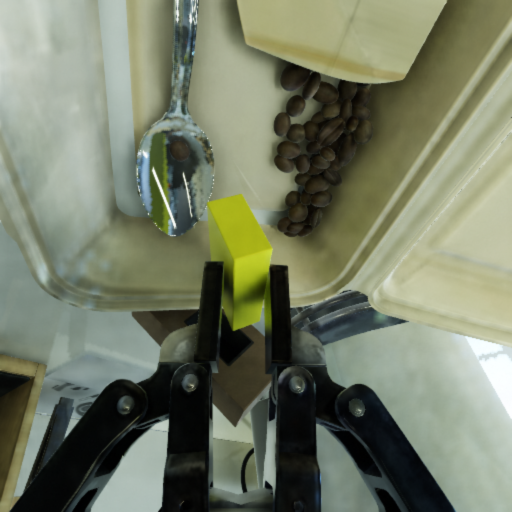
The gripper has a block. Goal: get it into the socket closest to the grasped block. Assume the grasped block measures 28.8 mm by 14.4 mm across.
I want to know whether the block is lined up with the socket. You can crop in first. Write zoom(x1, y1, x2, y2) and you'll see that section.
zoom(100, 150, 380, 430)
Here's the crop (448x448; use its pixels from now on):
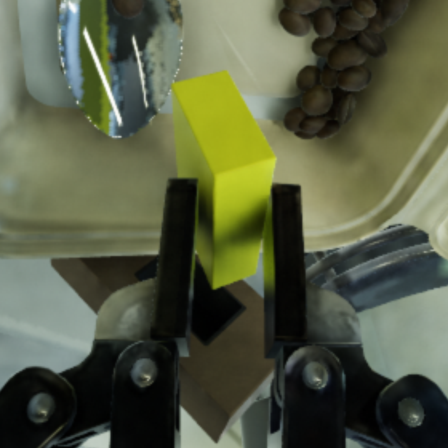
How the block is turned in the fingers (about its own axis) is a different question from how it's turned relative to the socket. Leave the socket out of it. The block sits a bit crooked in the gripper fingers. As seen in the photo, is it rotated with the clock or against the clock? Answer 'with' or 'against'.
against
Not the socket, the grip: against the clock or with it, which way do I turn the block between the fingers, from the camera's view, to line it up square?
with
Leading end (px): (217, 242)
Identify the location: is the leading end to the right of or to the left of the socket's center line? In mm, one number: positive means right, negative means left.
5
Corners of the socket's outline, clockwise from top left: (137, 275), (177, 245), (242, 306), (204, 342)
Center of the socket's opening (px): (190, 291)
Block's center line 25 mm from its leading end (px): (218, 199)
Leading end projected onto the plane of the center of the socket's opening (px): (204, 288)
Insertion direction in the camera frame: [-0.19, 0.65, 0.73]
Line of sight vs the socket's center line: 29°
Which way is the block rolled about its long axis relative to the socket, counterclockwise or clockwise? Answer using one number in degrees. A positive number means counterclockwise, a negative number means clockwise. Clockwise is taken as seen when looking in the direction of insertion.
-24
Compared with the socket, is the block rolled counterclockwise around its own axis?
No
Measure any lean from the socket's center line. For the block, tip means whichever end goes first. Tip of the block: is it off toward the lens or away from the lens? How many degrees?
Away from the lens, 7°
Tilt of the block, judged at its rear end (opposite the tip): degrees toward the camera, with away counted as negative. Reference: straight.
7°
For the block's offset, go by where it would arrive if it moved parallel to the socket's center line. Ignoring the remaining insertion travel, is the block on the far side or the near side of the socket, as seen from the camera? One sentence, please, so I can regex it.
It is on the far side.
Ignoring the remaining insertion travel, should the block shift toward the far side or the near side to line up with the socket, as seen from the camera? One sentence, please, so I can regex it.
It should shift toward the near side.
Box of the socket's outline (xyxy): [137, 245, 242, 342]
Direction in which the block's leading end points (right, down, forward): [-0.07, 0.58, 0.81]
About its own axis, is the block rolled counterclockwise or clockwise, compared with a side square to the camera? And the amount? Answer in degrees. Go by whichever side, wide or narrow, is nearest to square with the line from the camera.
Counterclockwise, 23°
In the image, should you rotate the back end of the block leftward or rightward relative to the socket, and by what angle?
Rightward, 6°
